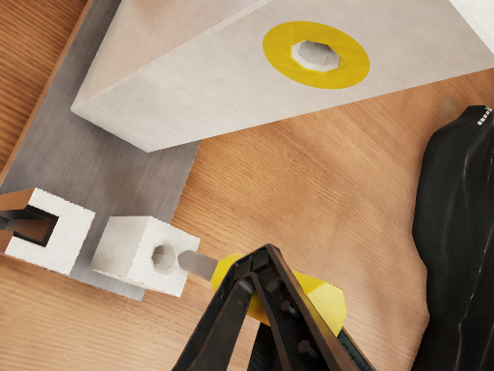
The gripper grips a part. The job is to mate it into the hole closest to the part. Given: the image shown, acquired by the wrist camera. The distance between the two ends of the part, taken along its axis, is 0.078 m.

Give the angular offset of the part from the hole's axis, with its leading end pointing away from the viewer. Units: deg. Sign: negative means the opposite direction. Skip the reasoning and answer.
+1
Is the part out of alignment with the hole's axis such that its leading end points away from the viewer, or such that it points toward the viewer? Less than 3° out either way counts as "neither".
neither
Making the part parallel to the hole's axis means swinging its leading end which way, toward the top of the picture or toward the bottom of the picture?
Down
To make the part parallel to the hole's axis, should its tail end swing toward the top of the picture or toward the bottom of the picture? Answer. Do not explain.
Up
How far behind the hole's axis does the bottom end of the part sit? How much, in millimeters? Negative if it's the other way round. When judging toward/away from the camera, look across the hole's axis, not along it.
+6.0
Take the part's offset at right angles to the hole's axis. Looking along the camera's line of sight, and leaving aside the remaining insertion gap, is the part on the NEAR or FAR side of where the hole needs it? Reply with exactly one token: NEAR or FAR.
FAR
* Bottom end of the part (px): (182, 257)
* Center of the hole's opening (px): (165, 257)
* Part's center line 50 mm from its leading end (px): (258, 289)
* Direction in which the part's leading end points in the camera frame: [-0.57, -0.06, 0.82]
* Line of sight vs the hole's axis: 28°
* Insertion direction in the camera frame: [-0.61, 0.05, 0.79]
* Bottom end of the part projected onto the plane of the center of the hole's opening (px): (179, 257)
